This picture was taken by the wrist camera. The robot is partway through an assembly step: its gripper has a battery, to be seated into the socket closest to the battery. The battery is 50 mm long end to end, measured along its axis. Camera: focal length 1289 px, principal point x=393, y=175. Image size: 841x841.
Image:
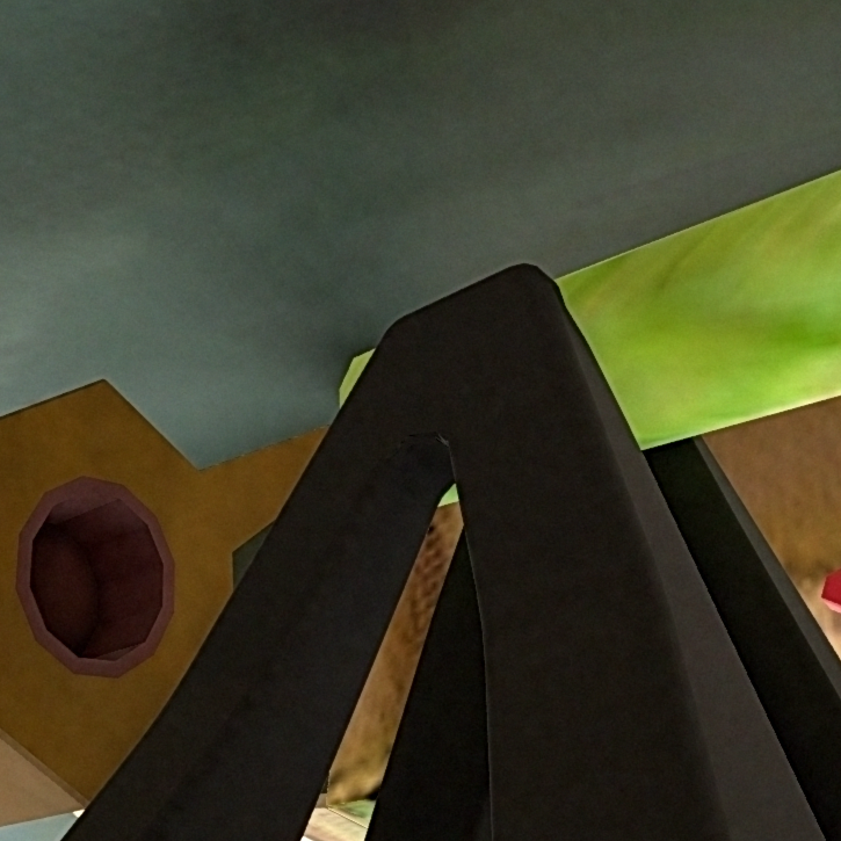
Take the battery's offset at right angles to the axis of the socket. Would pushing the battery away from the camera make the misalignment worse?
Yes
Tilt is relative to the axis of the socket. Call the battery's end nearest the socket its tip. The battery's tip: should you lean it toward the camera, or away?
toward
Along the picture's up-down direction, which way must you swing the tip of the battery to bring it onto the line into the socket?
Downward
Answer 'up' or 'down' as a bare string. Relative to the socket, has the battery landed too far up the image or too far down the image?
up
